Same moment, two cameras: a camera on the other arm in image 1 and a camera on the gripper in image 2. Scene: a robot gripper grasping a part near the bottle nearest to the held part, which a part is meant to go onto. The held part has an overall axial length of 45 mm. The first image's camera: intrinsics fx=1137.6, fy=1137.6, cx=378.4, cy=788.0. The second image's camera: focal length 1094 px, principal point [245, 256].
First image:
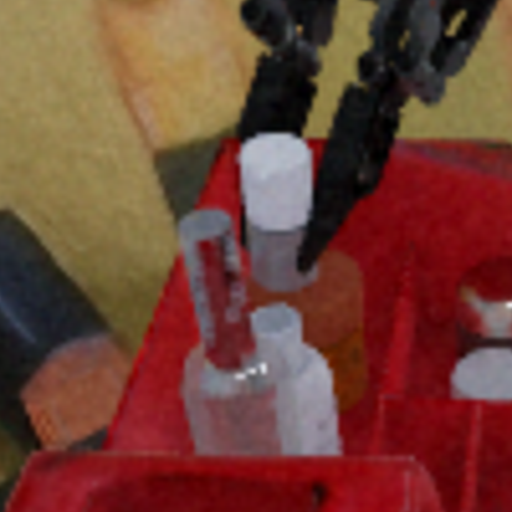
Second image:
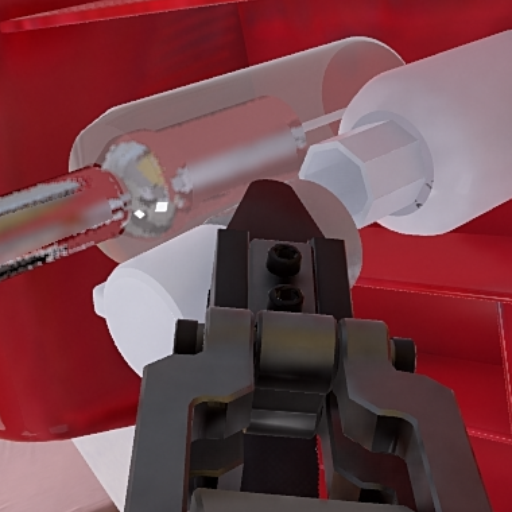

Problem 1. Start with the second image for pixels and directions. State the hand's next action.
Swing the part's tail end 3 deg up in the image, pivoting on its leading end. Shift the part 7.6 mm up in the image and 4.1 mm farther from the camera. Then guide it straight on.
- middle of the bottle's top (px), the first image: [273, 320]
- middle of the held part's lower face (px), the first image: [285, 272]
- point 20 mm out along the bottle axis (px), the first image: [265, 271]
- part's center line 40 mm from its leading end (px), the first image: [275, 164]
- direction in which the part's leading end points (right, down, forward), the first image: [0.01, 0.53, 0.85]
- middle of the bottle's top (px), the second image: [335, 186]
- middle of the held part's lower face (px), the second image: [314, 237]
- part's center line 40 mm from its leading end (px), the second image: [165, 319]
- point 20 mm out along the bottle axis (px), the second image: [270, 214]
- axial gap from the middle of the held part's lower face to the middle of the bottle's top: 15.6 mm
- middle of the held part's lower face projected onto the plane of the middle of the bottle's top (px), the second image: [363, 214]
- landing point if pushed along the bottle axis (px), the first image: [291, 310]
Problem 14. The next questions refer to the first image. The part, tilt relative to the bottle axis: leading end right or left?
left
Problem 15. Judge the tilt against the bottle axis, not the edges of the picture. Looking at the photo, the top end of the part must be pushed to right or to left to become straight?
left
